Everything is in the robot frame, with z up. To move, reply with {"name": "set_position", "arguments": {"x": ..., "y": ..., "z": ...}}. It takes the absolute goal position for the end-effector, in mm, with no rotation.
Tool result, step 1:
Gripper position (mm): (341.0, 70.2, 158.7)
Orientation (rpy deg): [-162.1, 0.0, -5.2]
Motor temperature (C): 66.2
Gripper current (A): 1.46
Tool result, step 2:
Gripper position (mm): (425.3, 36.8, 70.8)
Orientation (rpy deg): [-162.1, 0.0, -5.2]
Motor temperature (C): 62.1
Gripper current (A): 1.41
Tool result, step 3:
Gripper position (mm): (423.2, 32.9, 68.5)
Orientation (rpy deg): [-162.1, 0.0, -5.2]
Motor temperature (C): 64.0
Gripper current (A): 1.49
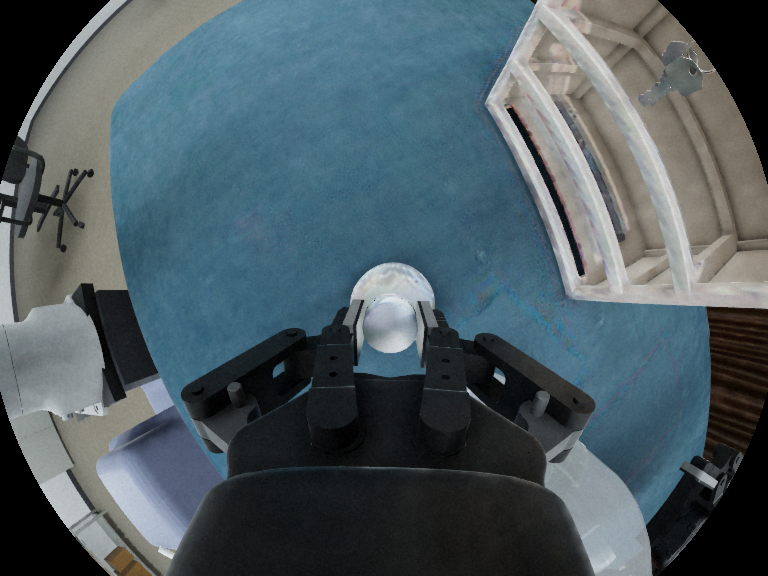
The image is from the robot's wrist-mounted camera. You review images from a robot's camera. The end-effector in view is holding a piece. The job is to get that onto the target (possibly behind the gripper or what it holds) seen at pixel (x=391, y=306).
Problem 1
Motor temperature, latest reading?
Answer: 64.0 C
